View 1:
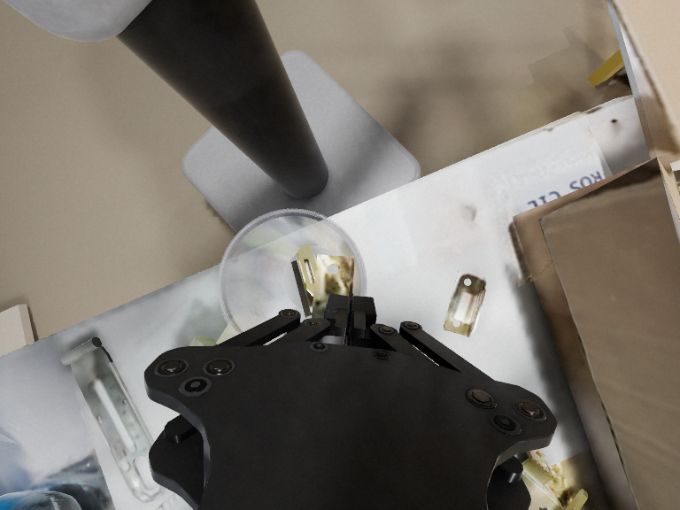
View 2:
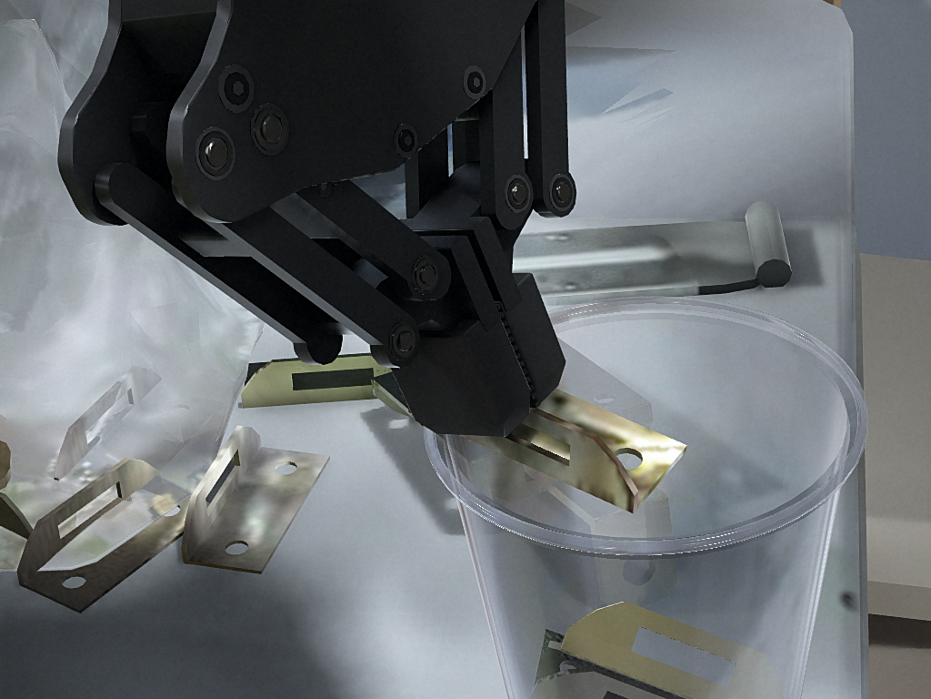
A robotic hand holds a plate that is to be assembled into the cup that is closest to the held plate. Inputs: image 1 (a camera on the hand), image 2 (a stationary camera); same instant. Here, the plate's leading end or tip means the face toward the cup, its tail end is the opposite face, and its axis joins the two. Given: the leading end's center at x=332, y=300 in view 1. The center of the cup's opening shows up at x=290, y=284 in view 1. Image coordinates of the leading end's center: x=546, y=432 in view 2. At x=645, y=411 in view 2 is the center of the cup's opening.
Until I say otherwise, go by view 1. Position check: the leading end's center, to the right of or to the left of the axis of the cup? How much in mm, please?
right, 20 mm
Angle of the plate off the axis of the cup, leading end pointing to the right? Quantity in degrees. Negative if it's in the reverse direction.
-5
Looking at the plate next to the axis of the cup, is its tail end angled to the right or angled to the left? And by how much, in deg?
right, 5 deg
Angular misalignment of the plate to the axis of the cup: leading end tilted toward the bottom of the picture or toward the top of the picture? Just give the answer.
down
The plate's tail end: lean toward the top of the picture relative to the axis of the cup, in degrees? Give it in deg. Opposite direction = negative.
+8
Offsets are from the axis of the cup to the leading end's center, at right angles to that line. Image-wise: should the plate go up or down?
Up
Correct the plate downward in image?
No
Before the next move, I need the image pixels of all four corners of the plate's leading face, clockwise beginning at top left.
x=317, y=254, x=354, y=257, x=347, y=349, x=309, y=346
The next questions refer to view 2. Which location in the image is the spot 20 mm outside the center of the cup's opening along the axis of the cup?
x=641, y=304
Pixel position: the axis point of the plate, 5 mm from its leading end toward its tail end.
x=547, y=408
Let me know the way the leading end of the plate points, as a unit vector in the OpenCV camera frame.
[-0.02, 0.75, 0.66]
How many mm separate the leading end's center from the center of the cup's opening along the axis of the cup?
7 mm
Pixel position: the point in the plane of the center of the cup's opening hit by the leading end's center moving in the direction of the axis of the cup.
x=548, y=468
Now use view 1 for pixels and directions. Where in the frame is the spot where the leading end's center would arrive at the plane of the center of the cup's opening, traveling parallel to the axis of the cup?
x=333, y=299
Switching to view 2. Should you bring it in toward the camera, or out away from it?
Out away from it
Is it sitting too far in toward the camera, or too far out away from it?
Too far in toward the camera
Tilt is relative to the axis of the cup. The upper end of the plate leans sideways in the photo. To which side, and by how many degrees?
Right, 5°
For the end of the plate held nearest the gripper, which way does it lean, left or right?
right
